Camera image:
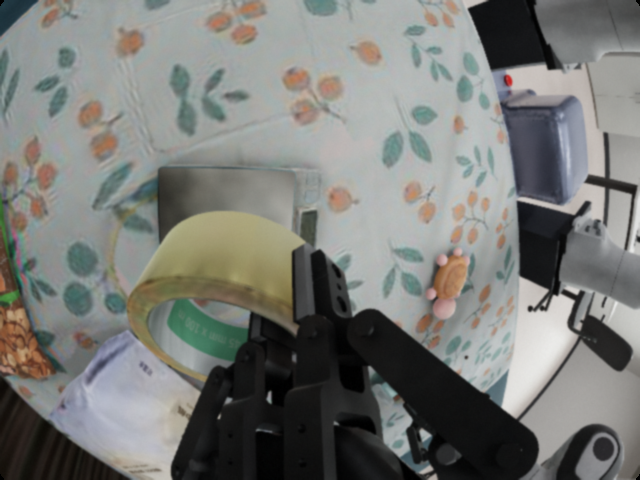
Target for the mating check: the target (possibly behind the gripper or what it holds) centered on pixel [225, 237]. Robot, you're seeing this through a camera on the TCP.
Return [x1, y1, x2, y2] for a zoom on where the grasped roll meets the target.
[120, 100, 490, 470]
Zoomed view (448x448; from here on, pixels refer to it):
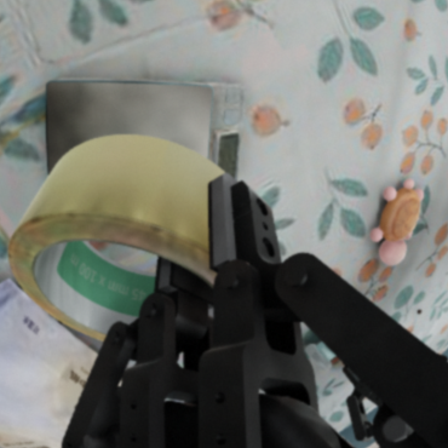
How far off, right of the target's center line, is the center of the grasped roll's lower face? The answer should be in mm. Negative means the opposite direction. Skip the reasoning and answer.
5.1
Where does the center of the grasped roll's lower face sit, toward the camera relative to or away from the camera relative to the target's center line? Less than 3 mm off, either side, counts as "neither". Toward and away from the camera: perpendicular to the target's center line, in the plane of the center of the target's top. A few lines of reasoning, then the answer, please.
Leading end at [145, 225], target at [128, 165]
Gap along the axis ≈ 46.7 mm
Pushed straight on, it lands at [139, 192]
Its miss has a component of 27.4 px away from the camera
Scale that way ≈ 1.62 px/mm
Offset = 27.4 / 1.62 = 16.9 mm
Answer: Away
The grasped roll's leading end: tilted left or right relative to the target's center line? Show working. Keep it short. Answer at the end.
Leading end at [145, 225]
30 mm back along its center line: [132, 278]
If it were straight, that would be at [152, 258]
The difference has a component of 23.6 px left
At about 2.47 px/mm, that's 23.6 / 2.47 = 9.6 mm
Its rear end leans asin(9.6 / 30) = 19° that way, so its leading end points right
Answer: Right
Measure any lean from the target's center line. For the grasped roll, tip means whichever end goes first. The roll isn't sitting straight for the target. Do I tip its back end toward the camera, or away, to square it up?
Toward
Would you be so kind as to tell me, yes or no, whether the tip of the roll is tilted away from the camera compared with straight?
No
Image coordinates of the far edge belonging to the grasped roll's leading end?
[164, 284]
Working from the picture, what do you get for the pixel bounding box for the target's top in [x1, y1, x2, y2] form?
[45, 80, 215, 242]
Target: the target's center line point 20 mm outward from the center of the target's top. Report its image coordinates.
[128, 176]
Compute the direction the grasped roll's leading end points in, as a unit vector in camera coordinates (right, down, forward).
[-0.01, -0.60, 0.80]
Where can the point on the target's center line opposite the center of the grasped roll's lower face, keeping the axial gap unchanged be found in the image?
[130, 193]
